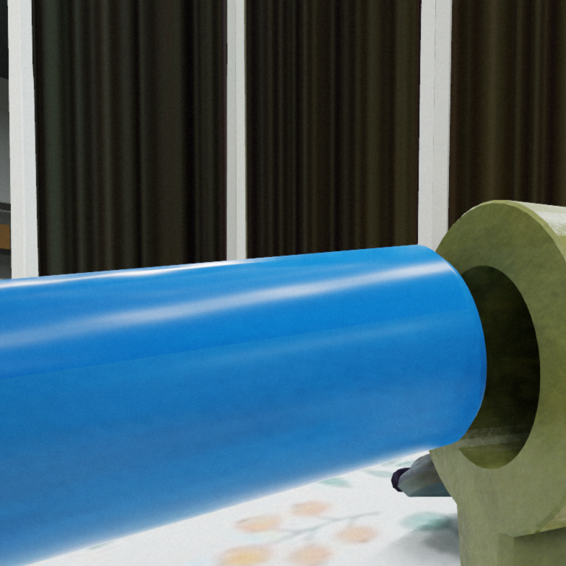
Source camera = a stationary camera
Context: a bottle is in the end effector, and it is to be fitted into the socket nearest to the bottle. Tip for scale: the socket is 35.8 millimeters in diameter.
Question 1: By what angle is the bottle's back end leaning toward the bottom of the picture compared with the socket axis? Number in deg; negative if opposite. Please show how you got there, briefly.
Leading end at (437, 343)
50 mm back along its center line: (114, 401)
If it were straight, that would be at (110, 348)
The difference has a component of 52.9 px toward the bottom of the picture
At about 7.35 px/mm, that's 52.9 / 7.35 = 7.2 mm
Its back end leans asin(7.2 / 50) = 8° that way, so its leading end points toward the top of the picture
So: 8
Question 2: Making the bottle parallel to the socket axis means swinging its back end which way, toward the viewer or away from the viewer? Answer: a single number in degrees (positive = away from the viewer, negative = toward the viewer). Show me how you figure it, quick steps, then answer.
If it were straight, the bottle would be seen about 64° from end-on
It's seen about 63° from end-on
Its back end leans 64 - 63 = 1° toward the viewer, so its leading end points away from the viewer
So: 1
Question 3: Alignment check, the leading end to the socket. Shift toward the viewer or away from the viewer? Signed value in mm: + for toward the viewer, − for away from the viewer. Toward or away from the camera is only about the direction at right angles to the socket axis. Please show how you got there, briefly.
Leading end at (437, 343), socket at (477, 366)
Gap along the axis ≈ 6.8 mm
Pushed straight in, it lands at (470, 342)
Its miss has a component of 6.4 px away from the viewer
Scale that way ≈ 2.81 px/mm
Offset = 6.4 / 2.81 = 2.3 mm
So: 2.3
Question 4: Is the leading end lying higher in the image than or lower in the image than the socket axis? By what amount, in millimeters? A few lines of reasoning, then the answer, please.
Leading end at (437, 343), socket at (477, 366)
Gap along the axis ≈ 6.8 mm
Pushed straight in, it lands at (470, 342)
Its miss has a component of 23.6 px toward the top of the picture
Scale that way ≈ 5.54 px/mm
Offset = 23.6 / 5.54 = 4.3 mm
So: 4.3 mm higher
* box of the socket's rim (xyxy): [433, 265, 540, 469]
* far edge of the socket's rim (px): (433, 365)
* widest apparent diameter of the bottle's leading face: 190 px
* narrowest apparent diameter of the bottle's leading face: 88 px
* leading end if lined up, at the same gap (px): (443, 367)
